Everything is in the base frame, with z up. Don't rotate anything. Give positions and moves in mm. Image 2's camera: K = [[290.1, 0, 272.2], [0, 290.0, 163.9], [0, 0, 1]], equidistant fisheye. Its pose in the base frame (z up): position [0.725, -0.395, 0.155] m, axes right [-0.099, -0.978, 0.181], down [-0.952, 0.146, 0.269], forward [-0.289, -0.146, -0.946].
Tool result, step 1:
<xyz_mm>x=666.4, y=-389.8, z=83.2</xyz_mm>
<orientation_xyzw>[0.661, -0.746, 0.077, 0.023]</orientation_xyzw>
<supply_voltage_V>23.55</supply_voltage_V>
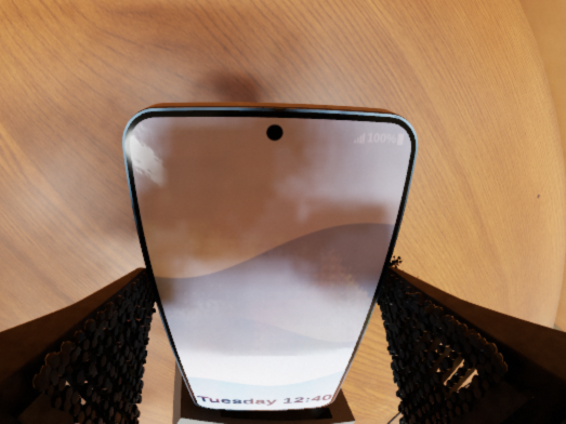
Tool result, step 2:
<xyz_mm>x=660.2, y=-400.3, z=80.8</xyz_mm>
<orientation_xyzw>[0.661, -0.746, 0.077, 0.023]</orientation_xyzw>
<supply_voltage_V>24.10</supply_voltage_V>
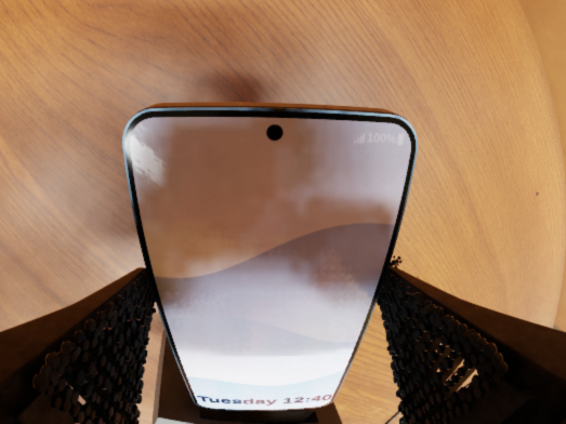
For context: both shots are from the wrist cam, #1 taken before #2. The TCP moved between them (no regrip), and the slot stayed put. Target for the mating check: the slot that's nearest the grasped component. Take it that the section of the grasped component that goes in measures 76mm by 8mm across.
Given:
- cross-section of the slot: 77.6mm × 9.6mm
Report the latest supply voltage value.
24.10 V
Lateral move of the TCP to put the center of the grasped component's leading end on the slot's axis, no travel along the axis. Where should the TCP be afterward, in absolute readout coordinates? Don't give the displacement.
x=657.2, y=-405.4, z=81.5
